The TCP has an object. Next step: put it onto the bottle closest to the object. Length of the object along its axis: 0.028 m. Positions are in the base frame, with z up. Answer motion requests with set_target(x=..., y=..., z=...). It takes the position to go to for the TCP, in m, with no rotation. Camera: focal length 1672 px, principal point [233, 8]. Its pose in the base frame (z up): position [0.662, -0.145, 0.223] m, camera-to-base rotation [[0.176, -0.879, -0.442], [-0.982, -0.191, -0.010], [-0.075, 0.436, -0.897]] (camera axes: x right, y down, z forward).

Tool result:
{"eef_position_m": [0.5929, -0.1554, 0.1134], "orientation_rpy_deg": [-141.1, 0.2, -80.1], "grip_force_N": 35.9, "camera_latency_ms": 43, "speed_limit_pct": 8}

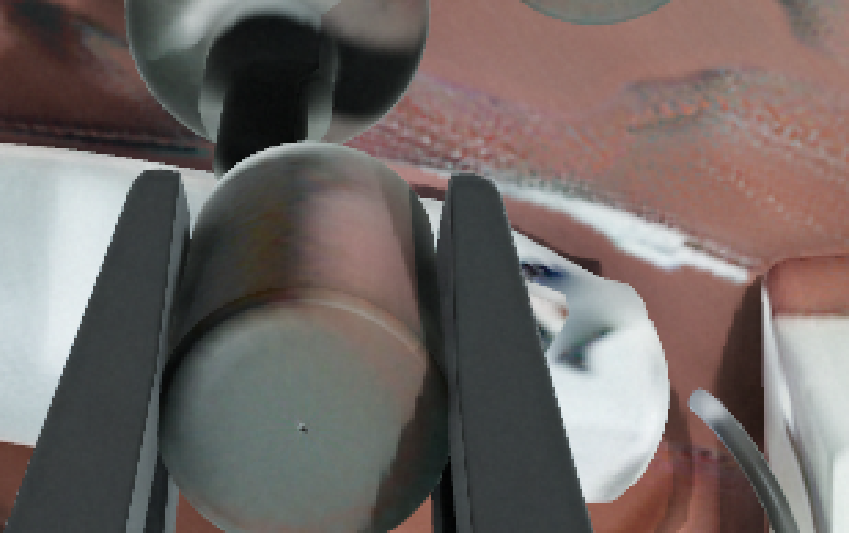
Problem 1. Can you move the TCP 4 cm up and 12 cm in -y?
set_target(x=0.5929, y=-0.2754, z=0.1534)
